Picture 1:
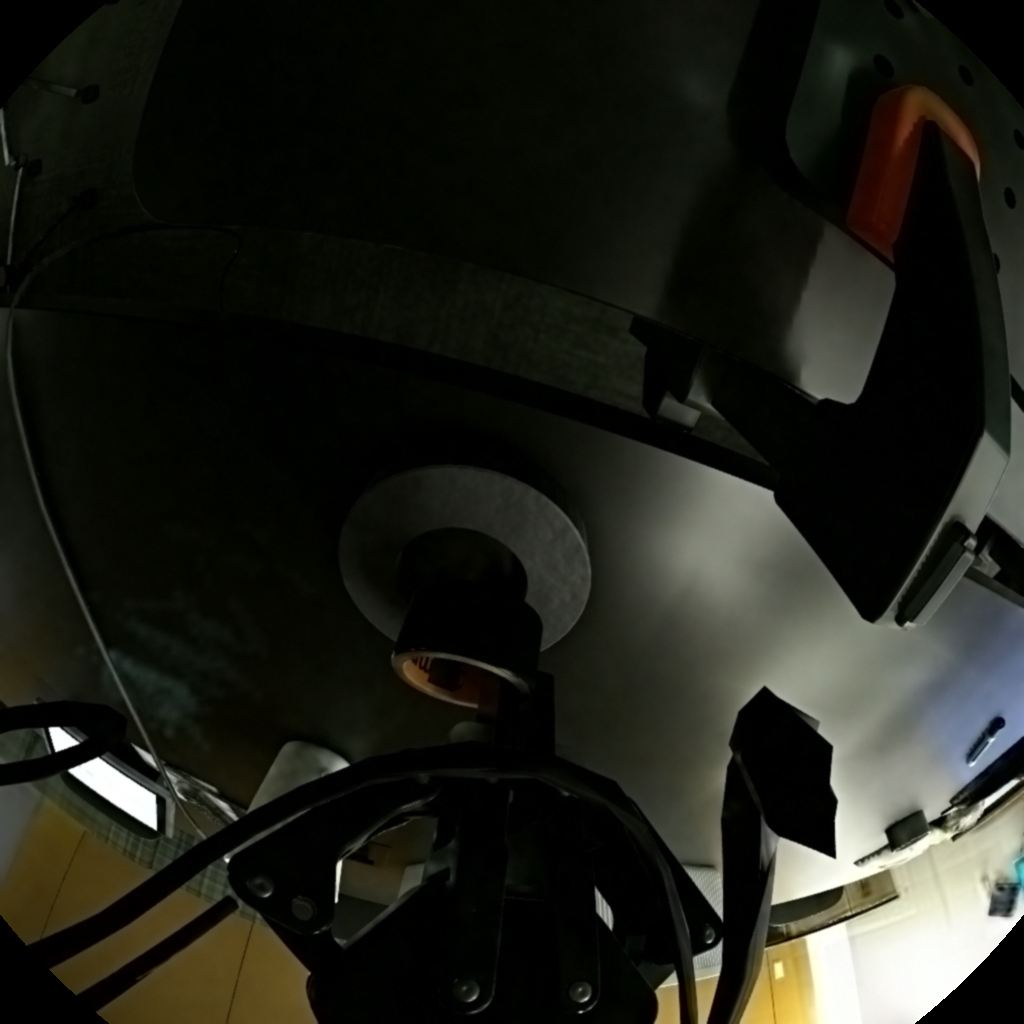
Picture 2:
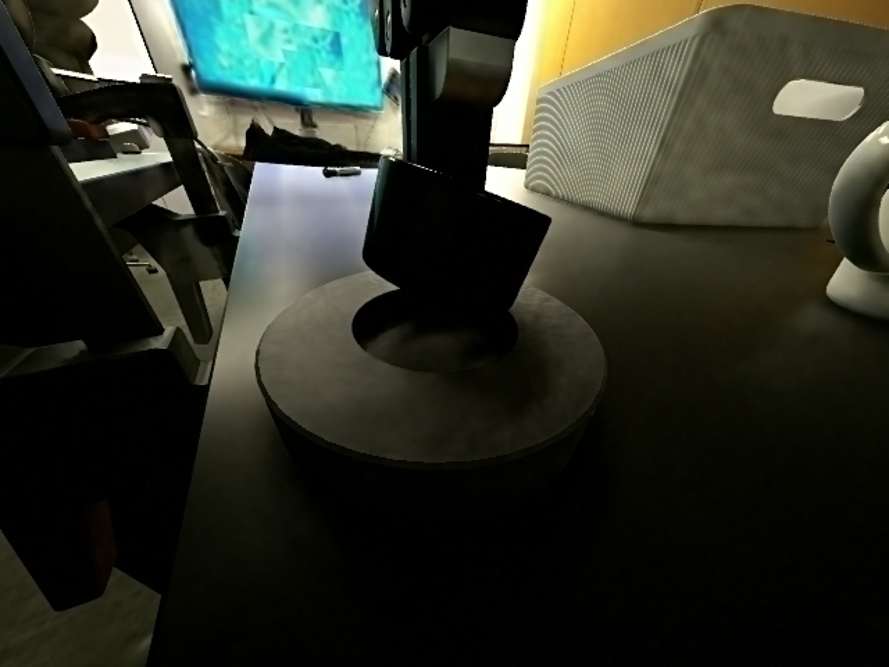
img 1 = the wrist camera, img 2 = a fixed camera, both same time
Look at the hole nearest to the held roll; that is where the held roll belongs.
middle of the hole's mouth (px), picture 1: [460, 583]
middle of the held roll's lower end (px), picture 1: [476, 617]
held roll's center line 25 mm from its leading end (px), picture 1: [459, 682]
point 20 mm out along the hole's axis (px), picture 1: [450, 623]
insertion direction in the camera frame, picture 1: [0.06, -0.52, 0.85]
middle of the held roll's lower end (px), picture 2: [440, 276]
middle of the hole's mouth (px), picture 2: [436, 318]
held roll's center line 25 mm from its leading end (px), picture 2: [468, 189]
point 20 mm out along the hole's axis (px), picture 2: [438, 251]
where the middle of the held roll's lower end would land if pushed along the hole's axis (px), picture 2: [438, 303]
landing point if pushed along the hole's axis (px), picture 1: [479, 599]

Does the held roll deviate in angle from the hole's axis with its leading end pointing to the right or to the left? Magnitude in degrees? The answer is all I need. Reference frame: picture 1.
right, 4°

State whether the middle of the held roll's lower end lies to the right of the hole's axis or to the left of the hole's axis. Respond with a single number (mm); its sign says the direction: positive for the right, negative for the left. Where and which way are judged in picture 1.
8

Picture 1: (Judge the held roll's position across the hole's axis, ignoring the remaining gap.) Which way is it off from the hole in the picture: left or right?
Right

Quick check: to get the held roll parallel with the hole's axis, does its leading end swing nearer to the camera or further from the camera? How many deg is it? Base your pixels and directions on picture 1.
further, 16°

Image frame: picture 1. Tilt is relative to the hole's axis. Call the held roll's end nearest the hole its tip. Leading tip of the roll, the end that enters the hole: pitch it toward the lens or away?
Away

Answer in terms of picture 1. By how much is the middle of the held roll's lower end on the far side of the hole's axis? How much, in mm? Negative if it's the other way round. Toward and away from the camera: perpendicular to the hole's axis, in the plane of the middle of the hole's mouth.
6

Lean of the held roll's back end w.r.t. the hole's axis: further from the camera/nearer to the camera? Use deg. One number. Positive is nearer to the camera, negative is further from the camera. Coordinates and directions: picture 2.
-6

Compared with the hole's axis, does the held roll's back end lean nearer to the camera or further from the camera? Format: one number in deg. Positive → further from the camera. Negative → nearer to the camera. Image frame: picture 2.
6

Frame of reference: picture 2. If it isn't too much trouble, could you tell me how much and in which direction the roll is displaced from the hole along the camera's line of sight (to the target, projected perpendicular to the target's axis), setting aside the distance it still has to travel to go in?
10 mm away from the camera

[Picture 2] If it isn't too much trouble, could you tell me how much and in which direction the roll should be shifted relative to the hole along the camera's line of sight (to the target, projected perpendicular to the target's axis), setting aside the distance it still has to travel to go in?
10 mm toward the camera
